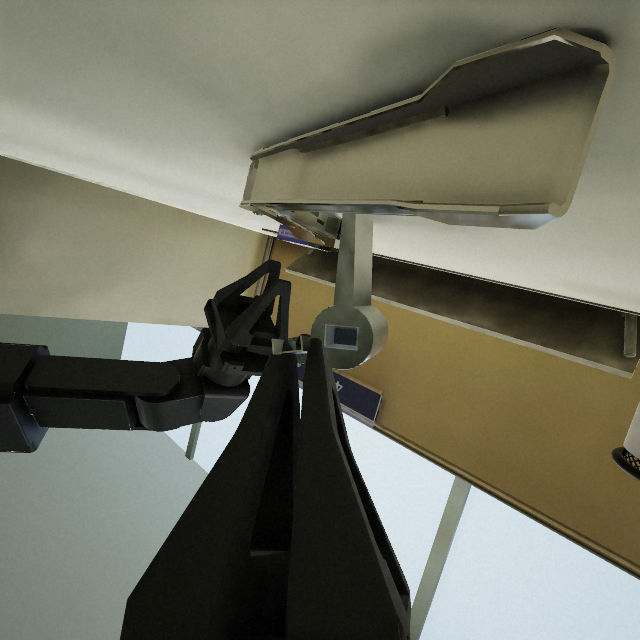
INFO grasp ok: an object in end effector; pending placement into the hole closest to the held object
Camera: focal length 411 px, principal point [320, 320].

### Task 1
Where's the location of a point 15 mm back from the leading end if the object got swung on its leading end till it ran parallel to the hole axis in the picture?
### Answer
[289, 351]
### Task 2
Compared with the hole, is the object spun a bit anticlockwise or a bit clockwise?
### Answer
anticlockwise
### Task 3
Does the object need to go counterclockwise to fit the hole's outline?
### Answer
No
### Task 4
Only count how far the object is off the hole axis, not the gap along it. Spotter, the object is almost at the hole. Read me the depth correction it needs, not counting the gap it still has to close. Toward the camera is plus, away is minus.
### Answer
+1.7 mm
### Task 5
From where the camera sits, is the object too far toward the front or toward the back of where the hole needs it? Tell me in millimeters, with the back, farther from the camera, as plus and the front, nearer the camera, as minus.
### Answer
+1.7 mm
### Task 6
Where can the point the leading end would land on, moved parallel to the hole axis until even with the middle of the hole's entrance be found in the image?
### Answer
[337, 337]
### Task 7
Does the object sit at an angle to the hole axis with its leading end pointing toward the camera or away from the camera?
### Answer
away
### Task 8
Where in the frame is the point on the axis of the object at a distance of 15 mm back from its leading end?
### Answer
[296, 345]
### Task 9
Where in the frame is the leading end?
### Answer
[307, 346]
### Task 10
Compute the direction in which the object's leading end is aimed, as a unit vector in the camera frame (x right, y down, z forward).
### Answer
[0.20, 0.08, 0.98]
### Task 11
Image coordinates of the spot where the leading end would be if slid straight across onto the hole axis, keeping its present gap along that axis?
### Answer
[312, 346]
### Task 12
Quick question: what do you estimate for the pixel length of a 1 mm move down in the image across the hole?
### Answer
2.4
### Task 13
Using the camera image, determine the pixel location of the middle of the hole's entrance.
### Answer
[341, 337]
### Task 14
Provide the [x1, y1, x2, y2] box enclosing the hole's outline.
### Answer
[325, 325, 357, 349]
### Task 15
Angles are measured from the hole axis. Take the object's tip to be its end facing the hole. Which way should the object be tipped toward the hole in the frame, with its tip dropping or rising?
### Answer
rising
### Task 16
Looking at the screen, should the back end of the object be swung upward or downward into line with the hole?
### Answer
downward
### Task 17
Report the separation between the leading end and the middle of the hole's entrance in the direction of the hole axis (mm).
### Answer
35.6
